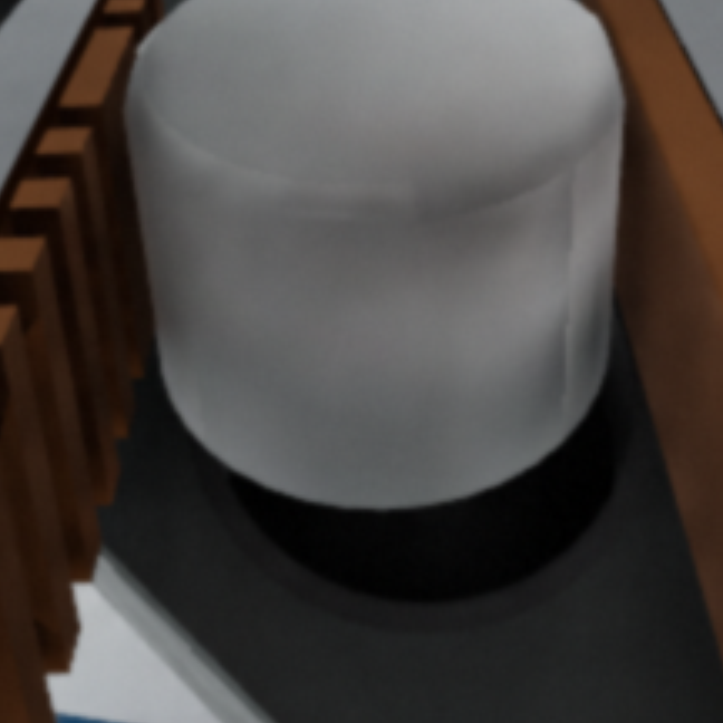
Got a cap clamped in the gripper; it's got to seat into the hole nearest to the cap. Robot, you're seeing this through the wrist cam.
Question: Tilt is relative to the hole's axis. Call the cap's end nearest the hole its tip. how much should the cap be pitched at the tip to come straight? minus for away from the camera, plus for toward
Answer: -19.0°

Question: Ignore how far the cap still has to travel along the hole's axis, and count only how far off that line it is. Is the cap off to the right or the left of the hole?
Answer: It's off to the left.
